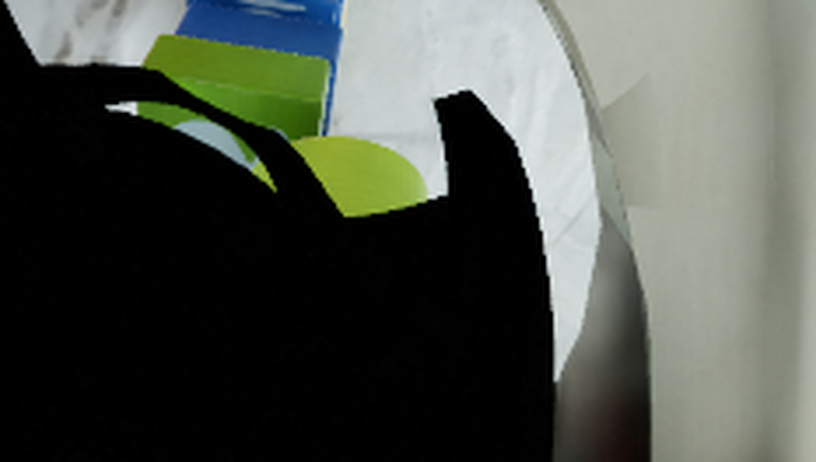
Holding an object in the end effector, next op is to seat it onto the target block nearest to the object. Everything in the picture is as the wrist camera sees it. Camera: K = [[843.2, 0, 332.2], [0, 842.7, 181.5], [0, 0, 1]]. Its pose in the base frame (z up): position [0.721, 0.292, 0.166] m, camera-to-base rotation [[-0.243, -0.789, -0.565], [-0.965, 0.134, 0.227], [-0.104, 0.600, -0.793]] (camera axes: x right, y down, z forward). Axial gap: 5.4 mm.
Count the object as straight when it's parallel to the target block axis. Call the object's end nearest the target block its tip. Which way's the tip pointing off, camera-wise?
Toward the camera.
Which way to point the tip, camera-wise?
Away from the camera.
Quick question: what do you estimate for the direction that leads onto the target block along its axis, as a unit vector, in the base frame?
[0.00, 0.00, -1.00]
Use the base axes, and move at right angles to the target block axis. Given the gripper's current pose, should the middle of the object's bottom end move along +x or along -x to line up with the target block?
+x
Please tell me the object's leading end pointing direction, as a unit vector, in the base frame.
[0.22, 0.02, -0.97]
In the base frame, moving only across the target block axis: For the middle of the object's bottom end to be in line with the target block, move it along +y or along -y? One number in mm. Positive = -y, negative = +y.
-18
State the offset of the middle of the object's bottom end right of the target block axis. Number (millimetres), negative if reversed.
18
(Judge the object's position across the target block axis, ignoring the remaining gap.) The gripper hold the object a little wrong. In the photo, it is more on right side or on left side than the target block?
Right side
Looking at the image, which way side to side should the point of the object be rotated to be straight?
Right
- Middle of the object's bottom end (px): (336, 196)
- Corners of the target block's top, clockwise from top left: (133, 72), (321, 100), (304, 243), (139, 219)
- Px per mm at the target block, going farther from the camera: 4.9
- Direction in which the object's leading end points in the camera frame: [0.03, -0.76, 0.65]
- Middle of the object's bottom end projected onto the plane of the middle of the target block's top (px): (339, 175)
